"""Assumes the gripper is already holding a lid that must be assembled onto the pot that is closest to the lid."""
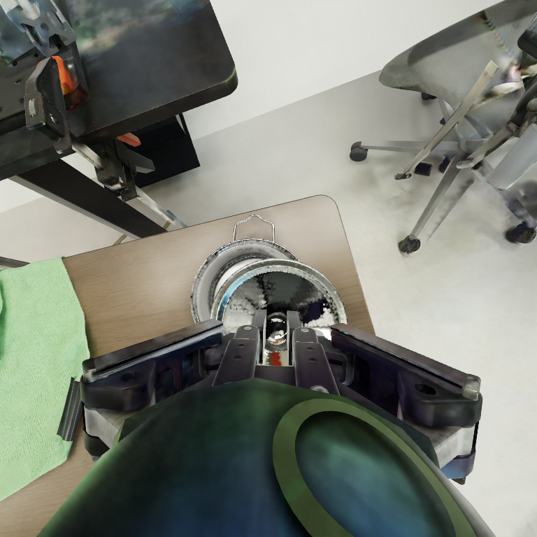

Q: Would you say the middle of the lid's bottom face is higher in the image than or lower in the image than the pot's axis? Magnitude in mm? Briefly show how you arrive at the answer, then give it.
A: Leading end at (277, 325), pot at (250, 297)
Gap along the axis ≈ 12.6 mm
Pushed straight on, it lands at (277, 325)
Its miss has a component of 27.4 px down in the image
Scale that way ≈ 1.28 px/mm
Offset = 27.4 / 1.28 = 21.4 mm
=> lower, 21.4 mm
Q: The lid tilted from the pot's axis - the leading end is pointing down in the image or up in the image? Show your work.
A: Leading end at (277, 325)
10 mm back along its center line: (276, 330)
If it were straight, that would be at (276, 326)
The difference has a component of 4.1 px down in the image
At about 1.49 px/mm, that's 4.1 / 1.49 = 2.8 mm
Its tail end leans asin(2.8 / 10) = 16° that way, so its leading end points up in the image
=> up
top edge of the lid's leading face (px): (275, 267)
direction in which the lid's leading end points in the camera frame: [0.09, -0.10, 0.99]
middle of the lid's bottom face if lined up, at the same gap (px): (247, 296)
